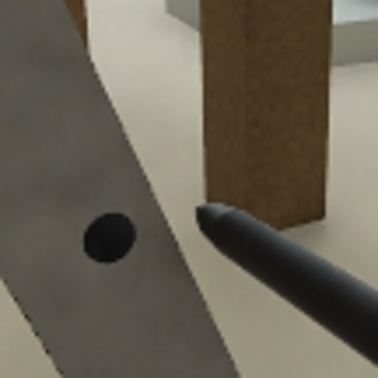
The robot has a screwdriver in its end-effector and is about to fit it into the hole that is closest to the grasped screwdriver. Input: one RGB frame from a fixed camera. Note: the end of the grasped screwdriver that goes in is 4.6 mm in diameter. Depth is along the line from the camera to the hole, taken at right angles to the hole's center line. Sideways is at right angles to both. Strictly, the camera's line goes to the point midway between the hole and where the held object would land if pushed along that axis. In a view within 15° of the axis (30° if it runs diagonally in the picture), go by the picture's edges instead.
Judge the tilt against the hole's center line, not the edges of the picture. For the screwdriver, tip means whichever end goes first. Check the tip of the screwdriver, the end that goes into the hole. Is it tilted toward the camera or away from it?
Away from it
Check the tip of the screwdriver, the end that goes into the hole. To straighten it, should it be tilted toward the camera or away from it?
Toward the camera
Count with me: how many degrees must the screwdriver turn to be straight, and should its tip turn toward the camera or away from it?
3 degrees, toward the camera.
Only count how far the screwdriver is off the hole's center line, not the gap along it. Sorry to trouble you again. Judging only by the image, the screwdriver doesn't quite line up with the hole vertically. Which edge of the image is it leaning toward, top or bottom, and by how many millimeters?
Top, 9 mm
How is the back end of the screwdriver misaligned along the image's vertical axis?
Tilted up
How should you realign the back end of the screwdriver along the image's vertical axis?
Tilt it down
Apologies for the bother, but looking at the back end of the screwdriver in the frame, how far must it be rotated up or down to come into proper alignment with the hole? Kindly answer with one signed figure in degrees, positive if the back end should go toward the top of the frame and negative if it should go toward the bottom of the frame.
-3°
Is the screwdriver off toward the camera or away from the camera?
away from the camera
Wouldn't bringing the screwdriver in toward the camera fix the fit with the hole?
Yes
